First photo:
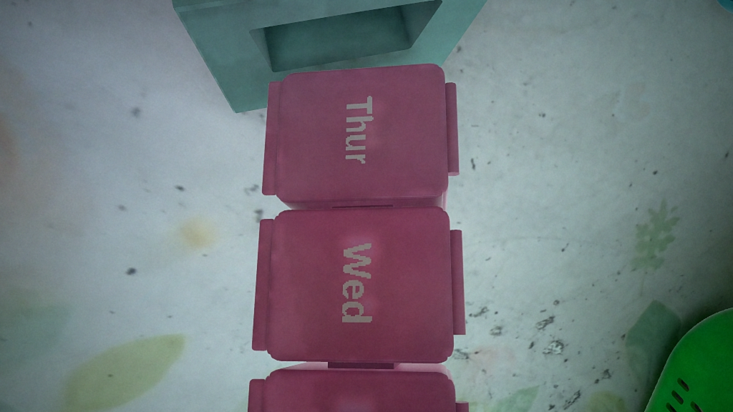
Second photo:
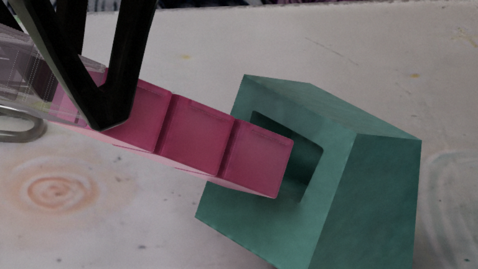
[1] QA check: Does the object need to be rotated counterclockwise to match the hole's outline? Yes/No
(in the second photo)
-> No
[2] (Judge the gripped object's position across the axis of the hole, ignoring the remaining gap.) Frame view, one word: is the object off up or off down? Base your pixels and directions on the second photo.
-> down
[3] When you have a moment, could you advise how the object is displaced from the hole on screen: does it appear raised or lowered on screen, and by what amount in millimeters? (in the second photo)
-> Lowered, 3.5 mm
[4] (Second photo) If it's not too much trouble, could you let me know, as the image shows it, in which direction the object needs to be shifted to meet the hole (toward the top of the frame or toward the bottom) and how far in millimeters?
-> Toward the top of the frame, 3.5 mm
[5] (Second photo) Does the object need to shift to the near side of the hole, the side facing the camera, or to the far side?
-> far
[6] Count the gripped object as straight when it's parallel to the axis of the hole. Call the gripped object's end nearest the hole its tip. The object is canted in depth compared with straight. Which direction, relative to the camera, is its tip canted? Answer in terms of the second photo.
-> Toward the camera
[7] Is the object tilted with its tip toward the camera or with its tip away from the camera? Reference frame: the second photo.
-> It's tilted 10.3° with its tip toward the camera.
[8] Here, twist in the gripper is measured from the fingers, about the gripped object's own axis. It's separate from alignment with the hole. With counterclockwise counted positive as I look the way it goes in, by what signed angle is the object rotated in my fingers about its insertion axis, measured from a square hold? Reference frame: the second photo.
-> 9.0°
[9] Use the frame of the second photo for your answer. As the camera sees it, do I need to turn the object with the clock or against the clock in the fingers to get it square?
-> with
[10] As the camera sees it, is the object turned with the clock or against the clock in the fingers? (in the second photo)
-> against
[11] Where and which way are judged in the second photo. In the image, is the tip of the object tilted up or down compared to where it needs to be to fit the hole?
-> down
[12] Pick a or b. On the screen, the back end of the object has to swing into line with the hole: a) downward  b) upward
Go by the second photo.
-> a
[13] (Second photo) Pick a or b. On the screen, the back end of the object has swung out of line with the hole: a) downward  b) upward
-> b
